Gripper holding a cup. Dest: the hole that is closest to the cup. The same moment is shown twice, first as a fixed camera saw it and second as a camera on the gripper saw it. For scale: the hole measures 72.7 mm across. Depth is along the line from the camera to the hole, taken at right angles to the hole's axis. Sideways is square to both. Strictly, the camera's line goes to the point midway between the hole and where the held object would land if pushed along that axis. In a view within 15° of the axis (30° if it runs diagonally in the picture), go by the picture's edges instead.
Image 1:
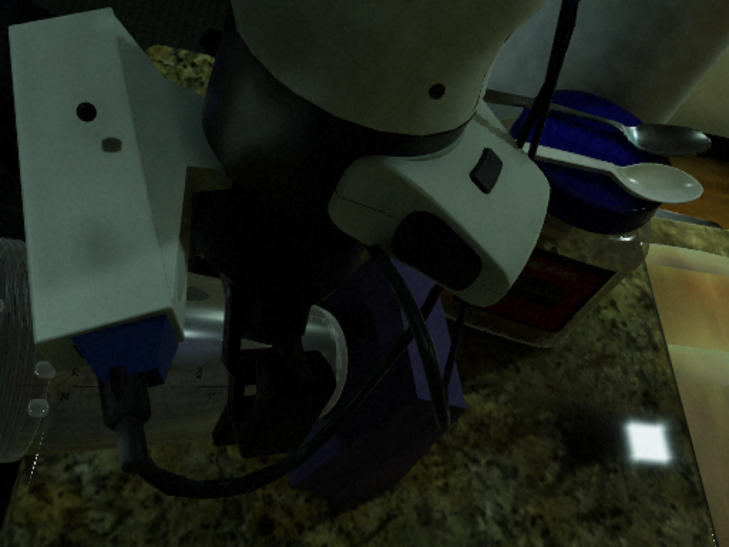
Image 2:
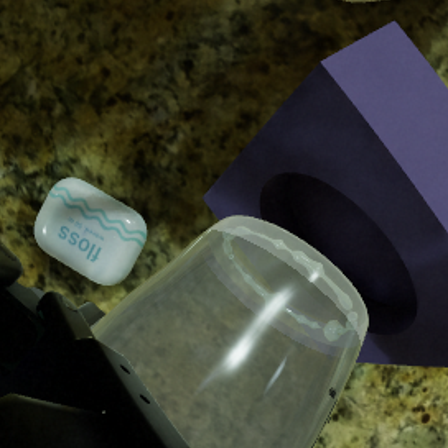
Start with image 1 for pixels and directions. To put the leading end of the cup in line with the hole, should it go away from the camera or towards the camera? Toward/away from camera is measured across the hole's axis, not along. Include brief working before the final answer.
Image 1: leading end at (316, 363), hole at (341, 360)
Image 2: leading end at (294, 275), hole at (331, 260)
Let g be the gap along the axis, d the offset away from image 1's camera, and s the offset downward in image 1
s ≈ 5.0 mm
In image 1 it looks 14.3 mm out along the axis: 0.85 g + 0.53 d = 14.3
In image 2 it looks -5.3 mm across the axis (down is positive): -0.74 d + 0.67 s = -5.3
Solving: g = 9.5 mm, d = 11.7 mm
Answer: Towards
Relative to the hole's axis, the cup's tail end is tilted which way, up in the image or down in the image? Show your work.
Leading end at (316, 363)
50 mm back along its center line: (244, 359)
If it were straight, that would be at (242, 346)
The difference has a component of 12.6 px down in the image
At about 1.78 px/mm, that's 12.6 / 1.78 = 7.1 mm
Its tail end leans asin(7.1 / 50) = 8° that way, so its leading end points up in the image
Answer: Down
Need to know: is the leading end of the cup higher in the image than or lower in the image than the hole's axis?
Lower
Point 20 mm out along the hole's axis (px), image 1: (313, 353)
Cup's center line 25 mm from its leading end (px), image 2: (253, 327)
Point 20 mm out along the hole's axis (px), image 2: (292, 295)
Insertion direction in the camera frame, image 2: [0.70, -0.54, 0.46]
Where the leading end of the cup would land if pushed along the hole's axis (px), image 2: (311, 259)
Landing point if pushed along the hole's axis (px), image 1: (329, 366)
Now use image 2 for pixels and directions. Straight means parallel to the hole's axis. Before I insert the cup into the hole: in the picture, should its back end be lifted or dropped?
Lifted
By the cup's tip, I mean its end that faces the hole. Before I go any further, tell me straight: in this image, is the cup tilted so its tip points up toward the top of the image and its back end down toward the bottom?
Yes
